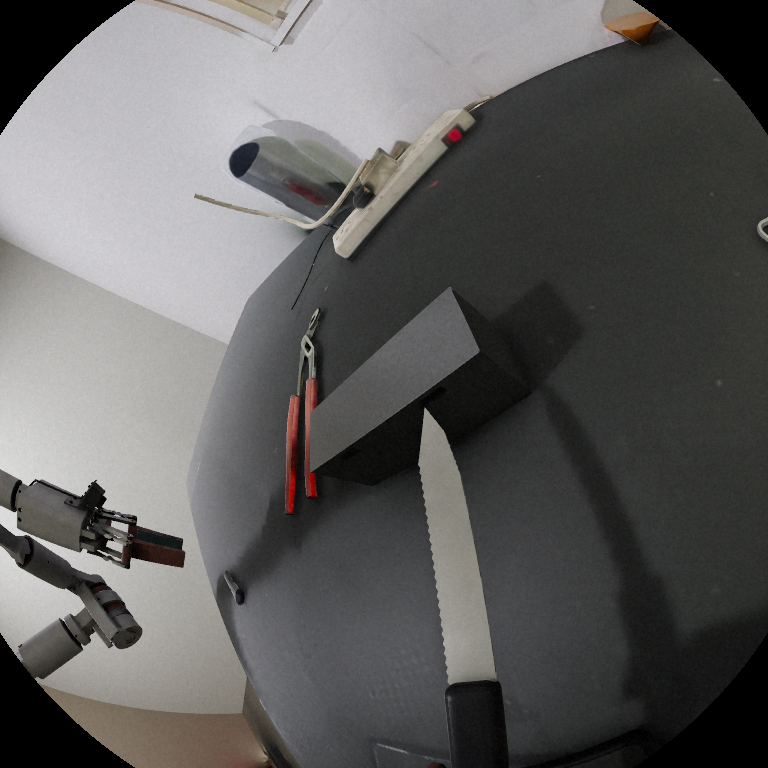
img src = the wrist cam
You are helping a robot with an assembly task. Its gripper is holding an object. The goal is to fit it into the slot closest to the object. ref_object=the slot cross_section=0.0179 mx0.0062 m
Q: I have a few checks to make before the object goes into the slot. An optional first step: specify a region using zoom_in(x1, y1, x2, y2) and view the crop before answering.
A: zoom_in(340, 370, 520, 550)
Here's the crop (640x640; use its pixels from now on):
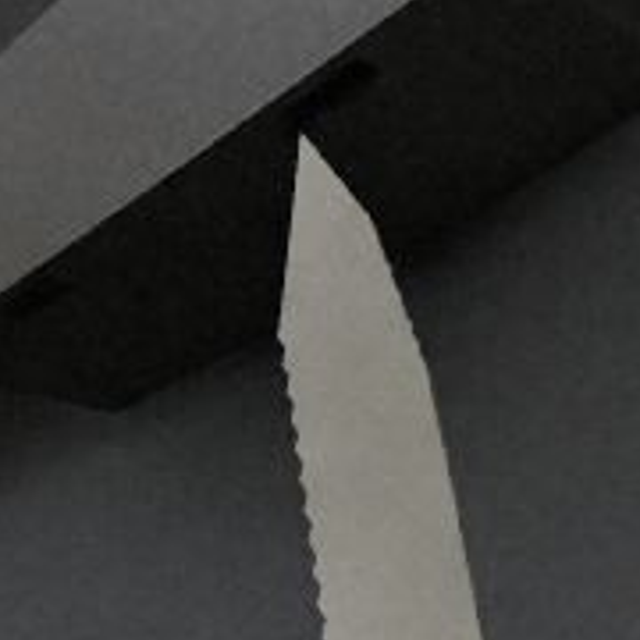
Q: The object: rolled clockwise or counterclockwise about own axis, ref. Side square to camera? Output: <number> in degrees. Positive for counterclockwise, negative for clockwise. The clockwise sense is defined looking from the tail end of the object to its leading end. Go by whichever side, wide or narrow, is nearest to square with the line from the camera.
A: 22
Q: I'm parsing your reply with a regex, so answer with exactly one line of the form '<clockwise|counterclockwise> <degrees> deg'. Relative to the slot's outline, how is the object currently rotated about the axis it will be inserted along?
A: clockwise 15 deg
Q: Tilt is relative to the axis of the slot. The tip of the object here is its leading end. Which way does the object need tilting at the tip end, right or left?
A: Left
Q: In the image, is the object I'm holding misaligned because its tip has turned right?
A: Yes
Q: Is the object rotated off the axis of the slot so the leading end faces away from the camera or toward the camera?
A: away
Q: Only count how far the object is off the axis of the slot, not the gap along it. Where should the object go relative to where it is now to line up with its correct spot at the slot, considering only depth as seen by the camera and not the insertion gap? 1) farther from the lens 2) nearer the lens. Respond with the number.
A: 1
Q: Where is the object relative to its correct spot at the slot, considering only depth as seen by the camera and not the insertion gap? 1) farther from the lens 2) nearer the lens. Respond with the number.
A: 2
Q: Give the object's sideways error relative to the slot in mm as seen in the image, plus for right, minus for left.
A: -3.0 mm
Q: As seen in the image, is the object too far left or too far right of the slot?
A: Too far left
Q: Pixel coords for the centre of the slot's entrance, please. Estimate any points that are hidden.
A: (321,104)
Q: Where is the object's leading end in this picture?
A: (303,134)
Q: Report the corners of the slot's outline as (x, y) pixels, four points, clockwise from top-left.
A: (254,131), (358,57), (389,75), (286,145)
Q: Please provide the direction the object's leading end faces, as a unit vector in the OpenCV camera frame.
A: [-0.08, -0.74, 0.67]
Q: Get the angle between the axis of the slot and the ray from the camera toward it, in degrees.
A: 56
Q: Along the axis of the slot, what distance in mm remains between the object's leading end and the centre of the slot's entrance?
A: 6.2 mm
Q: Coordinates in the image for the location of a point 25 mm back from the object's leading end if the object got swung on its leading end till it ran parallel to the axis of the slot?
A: (346,320)
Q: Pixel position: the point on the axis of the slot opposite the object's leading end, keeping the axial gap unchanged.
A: (331,144)
